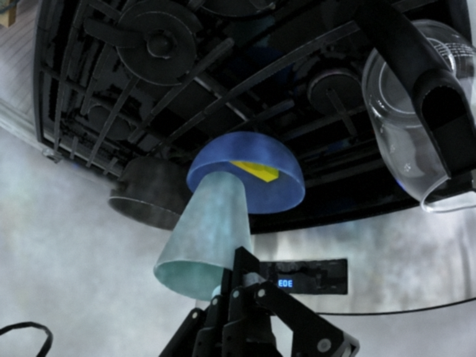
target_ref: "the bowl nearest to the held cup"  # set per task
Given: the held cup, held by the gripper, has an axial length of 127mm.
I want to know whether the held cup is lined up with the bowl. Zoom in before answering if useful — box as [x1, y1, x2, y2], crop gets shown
[30, 60, 310, 340]
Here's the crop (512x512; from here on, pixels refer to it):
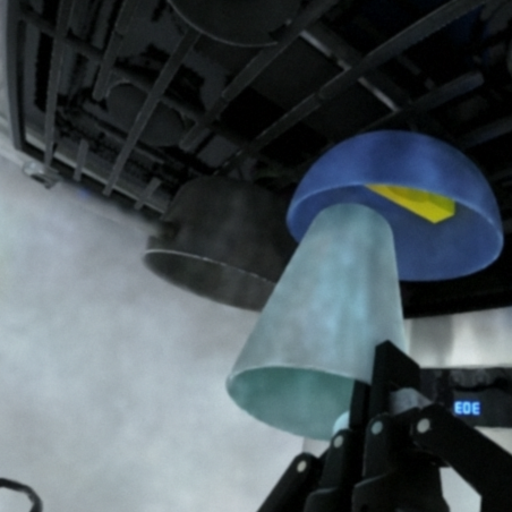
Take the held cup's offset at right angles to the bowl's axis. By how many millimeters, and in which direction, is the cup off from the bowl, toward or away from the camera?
35.3 mm toward the camera
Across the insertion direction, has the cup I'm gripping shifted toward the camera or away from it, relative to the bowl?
It has shifted toward the camera.
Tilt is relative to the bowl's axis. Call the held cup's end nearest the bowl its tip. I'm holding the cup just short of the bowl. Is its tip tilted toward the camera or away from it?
Away from the camera.
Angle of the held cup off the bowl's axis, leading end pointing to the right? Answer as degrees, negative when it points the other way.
-1
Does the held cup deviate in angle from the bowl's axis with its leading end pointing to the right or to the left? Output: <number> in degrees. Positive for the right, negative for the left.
-1
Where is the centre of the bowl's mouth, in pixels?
(393, 243)
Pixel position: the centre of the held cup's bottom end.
(351, 234)
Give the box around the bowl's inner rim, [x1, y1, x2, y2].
[289, 184, 499, 279]
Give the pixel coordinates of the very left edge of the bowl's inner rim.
(289, 227)
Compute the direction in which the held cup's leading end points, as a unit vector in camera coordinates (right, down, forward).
[0.08, -0.61, 0.79]
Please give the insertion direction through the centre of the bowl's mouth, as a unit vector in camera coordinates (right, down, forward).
[0.13, -0.87, 0.47]
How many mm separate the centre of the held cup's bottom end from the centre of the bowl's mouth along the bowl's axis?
13.8 mm
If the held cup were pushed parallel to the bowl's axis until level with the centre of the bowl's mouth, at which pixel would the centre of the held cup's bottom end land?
(355, 216)
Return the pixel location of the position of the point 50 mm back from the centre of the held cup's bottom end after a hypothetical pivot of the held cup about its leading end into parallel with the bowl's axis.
(339, 305)
